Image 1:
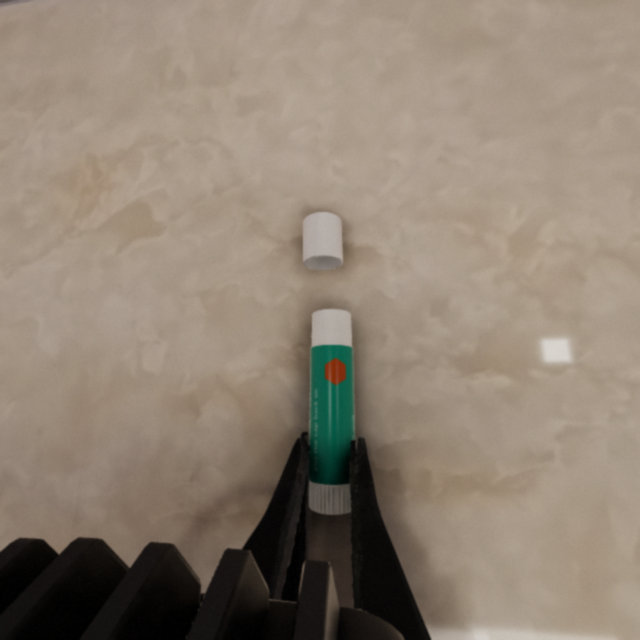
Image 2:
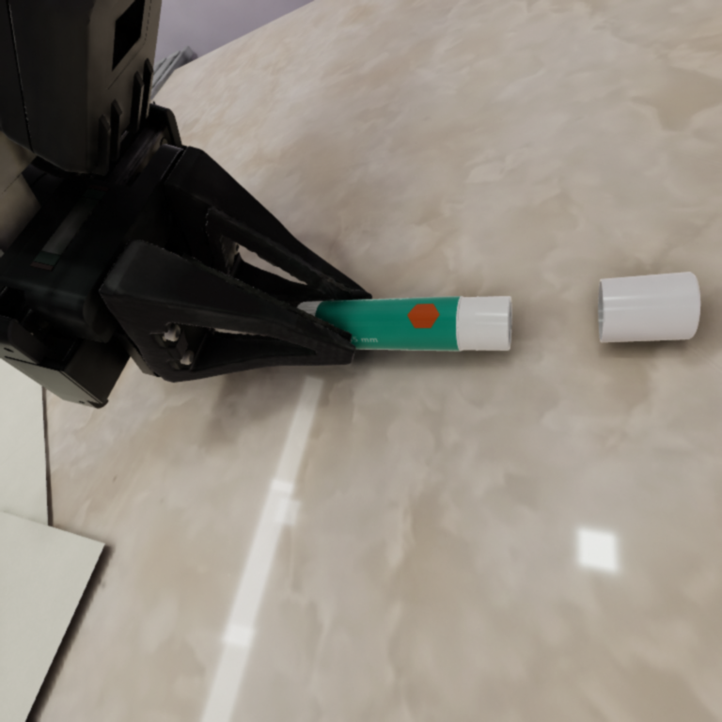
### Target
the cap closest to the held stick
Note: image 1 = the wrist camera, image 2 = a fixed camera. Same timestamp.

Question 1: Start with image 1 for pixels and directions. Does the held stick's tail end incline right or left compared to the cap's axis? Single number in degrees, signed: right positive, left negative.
-1
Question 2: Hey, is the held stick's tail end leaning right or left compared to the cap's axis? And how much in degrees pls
1 deg left
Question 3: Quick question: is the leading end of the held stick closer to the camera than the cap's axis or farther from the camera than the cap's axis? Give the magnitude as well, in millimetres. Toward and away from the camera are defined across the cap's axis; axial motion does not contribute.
1.8 mm closer
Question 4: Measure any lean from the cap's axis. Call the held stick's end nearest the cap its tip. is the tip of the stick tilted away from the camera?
yes
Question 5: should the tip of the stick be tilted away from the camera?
no
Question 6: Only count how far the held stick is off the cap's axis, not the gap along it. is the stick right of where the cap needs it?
yes
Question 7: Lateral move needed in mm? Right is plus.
-3.7 mm
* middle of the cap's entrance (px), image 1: (322, 263)
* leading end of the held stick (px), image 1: (331, 314)
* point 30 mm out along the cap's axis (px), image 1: (323, 324)
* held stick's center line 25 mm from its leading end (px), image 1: (331, 368)
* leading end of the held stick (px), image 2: (510, 323)
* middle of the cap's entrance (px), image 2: (600, 311)
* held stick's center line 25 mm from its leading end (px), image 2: (435, 323)
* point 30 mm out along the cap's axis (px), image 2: (498, 317)
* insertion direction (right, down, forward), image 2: [0.89, -0.01, -0.45]
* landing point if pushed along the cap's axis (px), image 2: (601, 318)
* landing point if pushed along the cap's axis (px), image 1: (330, 261)
